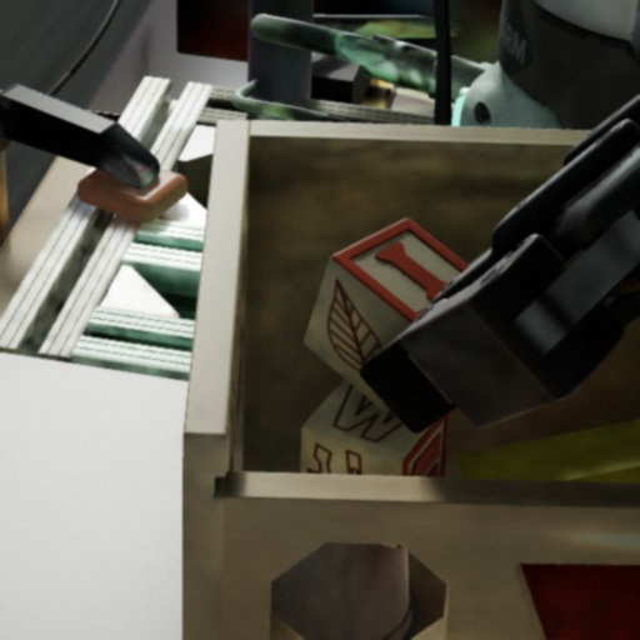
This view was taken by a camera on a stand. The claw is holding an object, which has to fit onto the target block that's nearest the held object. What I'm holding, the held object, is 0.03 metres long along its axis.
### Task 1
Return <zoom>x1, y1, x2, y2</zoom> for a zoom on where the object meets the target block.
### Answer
<zoom>190, 210, 550, 570</zoom>
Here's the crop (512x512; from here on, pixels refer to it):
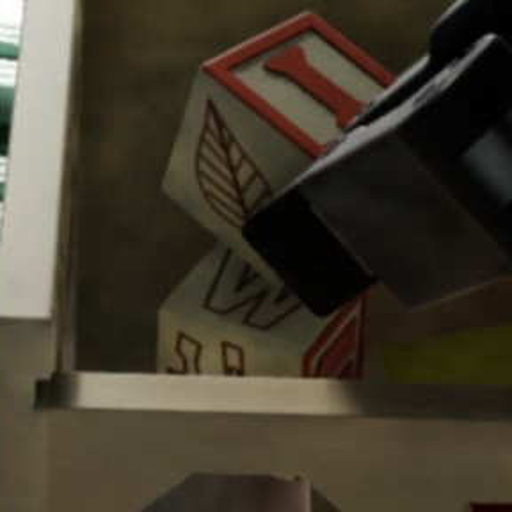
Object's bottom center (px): (272, 208)
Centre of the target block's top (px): (266, 288)
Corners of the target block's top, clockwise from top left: (228, 223), (374, 270), (306, 356), (155, 305)
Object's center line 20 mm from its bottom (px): (301, 127)
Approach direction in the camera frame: [-0.04, 0.83, 0.55]
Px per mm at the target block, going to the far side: 3.2
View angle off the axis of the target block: 54 degrees
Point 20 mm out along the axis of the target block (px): (272, 198)
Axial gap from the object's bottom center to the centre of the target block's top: 17.9 mm
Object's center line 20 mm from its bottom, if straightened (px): (278, 115)
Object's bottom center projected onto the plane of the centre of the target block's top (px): (267, 288)
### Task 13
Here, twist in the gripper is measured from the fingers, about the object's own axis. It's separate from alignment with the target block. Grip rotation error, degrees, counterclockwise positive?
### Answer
-12°
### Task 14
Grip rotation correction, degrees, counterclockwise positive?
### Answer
+12°
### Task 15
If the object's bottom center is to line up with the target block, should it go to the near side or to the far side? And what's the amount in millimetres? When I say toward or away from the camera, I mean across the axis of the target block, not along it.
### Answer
0.3 mm to the far side
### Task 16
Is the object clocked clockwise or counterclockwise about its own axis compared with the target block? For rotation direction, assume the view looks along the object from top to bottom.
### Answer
Clockwise
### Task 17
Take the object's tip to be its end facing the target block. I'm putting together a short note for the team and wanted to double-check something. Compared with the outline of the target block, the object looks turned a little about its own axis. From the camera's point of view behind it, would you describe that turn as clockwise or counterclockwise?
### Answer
Clockwise
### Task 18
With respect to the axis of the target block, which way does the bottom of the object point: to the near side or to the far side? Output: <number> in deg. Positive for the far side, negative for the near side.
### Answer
7
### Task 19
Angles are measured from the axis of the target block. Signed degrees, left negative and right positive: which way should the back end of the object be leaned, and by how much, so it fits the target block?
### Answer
-12°
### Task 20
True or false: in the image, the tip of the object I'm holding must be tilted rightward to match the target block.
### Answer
True
